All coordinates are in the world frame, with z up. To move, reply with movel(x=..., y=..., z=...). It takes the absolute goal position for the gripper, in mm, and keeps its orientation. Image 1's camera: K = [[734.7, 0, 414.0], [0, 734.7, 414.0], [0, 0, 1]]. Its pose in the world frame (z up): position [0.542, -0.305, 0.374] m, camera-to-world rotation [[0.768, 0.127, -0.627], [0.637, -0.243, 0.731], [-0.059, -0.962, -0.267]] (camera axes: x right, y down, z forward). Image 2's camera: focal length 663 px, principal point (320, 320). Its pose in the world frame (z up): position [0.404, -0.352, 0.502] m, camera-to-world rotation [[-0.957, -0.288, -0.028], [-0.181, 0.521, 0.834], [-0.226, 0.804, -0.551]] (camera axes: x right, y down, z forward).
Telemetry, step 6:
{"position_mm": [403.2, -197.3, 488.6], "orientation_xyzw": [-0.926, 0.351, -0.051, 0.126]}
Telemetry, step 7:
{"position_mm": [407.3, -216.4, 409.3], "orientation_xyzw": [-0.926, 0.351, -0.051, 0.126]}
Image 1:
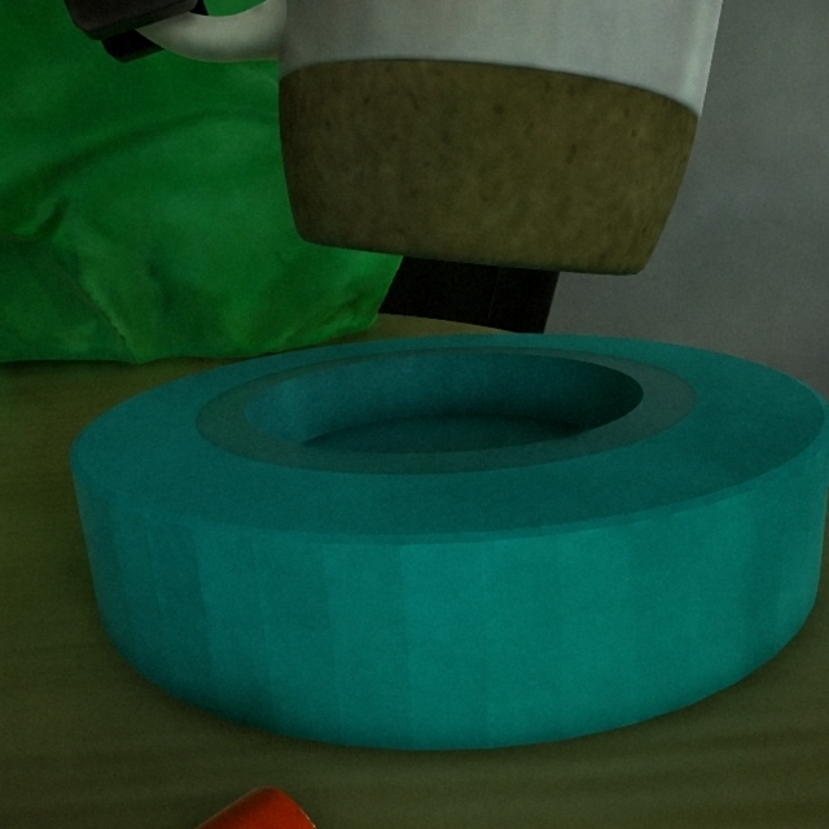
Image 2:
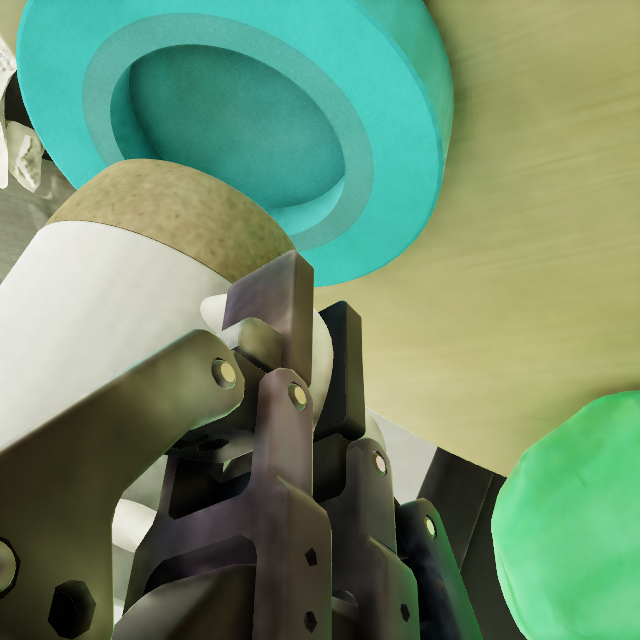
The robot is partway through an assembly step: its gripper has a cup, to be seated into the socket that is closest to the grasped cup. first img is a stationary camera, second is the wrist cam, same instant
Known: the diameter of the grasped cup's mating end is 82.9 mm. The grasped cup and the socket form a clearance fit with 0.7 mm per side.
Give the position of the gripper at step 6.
[403.2, -197.3, 488.6]
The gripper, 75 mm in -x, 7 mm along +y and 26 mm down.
movel(x=332.3, y=-209.4, z=383.3)
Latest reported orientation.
[-0.926, 0.351, -0.051, 0.126]
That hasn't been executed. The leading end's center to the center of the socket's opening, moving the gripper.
movel(x=407.9, y=-229.0, z=381.9)
